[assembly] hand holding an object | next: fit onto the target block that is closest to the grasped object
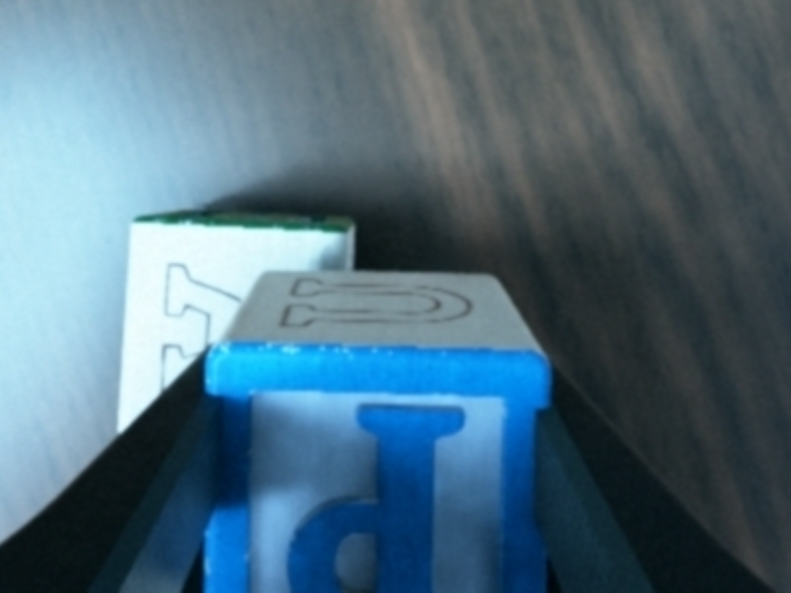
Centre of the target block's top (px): (231, 334)
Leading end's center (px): (375, 390)
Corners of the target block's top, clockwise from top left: (129, 215), (346, 225), (337, 456), (114, 443)
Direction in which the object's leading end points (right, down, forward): [0.04, -0.04, 1.00]
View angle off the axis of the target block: 14°
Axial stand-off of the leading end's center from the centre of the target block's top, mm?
Can't tell exactly when looking along the axis: about 5 to 18 mm. A look from the side would help.
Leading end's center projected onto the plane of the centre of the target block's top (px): (375, 376)
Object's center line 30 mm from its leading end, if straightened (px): (373, 477)
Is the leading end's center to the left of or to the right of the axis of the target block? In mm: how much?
Right, 20 mm
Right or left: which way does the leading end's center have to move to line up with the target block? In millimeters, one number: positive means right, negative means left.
-20
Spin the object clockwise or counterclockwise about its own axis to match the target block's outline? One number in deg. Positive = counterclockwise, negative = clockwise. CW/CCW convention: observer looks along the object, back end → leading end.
-1
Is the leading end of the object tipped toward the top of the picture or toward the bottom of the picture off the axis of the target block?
Up
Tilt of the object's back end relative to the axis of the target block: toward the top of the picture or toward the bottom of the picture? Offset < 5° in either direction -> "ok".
Down
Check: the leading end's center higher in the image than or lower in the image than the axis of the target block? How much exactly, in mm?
Lower, 5 mm
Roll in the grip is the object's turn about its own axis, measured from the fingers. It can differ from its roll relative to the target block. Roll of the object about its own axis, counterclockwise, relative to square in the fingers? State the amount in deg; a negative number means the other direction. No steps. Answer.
1
